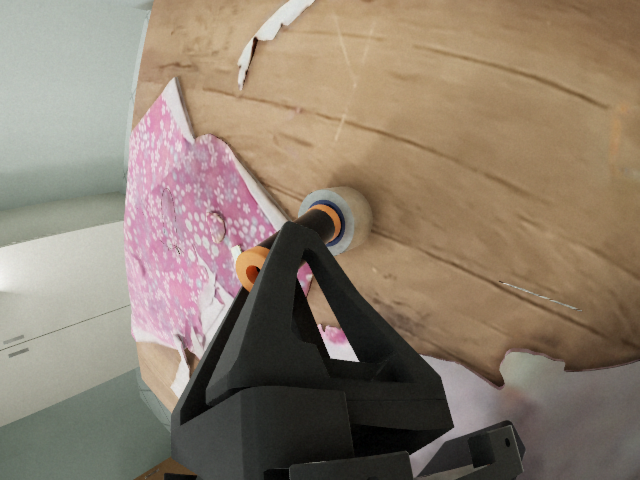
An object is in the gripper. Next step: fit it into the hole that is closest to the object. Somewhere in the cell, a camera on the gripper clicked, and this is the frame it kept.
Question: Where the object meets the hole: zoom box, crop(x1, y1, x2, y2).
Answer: crop(200, 150, 390, 340)
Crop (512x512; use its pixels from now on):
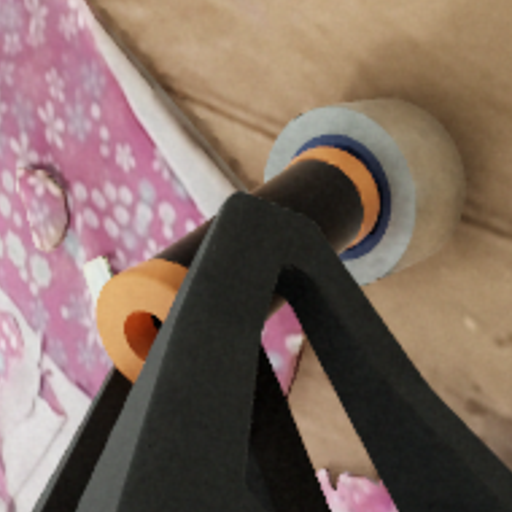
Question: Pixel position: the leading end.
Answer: [332, 195]
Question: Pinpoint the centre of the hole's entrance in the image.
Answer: [335, 197]
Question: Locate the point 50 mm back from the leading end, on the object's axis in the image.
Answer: [178, 315]
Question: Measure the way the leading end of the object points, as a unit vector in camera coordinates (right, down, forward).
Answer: [0.43, -0.37, 0.82]
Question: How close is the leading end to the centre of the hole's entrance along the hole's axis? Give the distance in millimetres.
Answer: 3.0 mm
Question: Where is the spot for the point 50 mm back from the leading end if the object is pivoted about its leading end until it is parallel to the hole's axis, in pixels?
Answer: [135, 252]
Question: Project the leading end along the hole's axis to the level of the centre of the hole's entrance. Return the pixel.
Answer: [341, 193]
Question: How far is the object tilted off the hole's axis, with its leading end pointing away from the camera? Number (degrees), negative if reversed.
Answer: +4
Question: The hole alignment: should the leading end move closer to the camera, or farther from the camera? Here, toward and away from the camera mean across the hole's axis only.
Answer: Farther
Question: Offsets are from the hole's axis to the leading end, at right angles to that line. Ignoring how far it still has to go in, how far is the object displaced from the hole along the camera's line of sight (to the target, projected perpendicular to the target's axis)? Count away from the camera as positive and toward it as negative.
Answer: -1.5 mm
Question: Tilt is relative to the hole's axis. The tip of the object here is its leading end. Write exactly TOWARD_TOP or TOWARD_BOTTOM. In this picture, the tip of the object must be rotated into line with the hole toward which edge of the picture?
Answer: TOWARD_BOTTOM
